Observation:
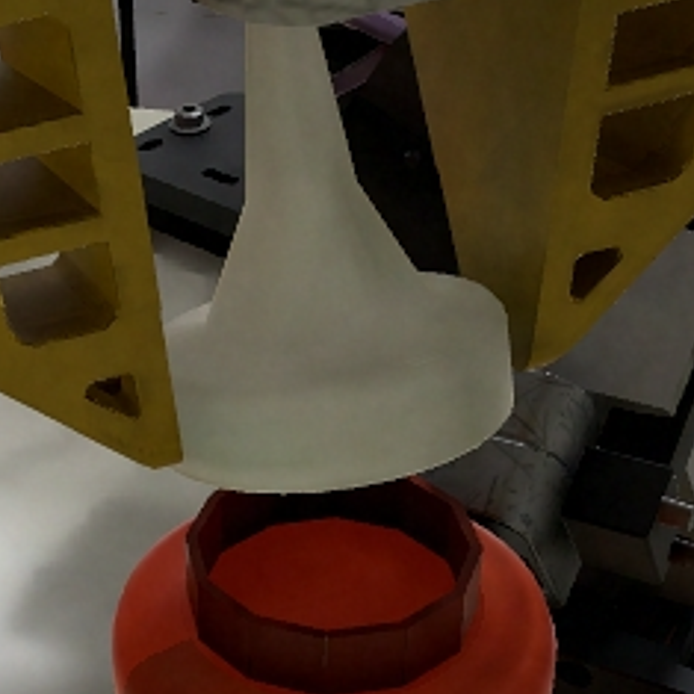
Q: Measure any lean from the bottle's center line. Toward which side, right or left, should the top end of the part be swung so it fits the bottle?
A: right
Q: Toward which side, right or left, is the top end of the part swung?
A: left
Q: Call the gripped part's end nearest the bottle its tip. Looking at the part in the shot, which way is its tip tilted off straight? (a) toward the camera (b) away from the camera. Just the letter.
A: a
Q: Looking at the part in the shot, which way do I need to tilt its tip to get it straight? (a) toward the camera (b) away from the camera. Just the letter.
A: b
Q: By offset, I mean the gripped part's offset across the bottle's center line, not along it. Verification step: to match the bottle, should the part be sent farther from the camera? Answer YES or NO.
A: NO
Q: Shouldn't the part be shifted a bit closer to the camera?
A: Yes
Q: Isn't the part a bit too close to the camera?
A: No
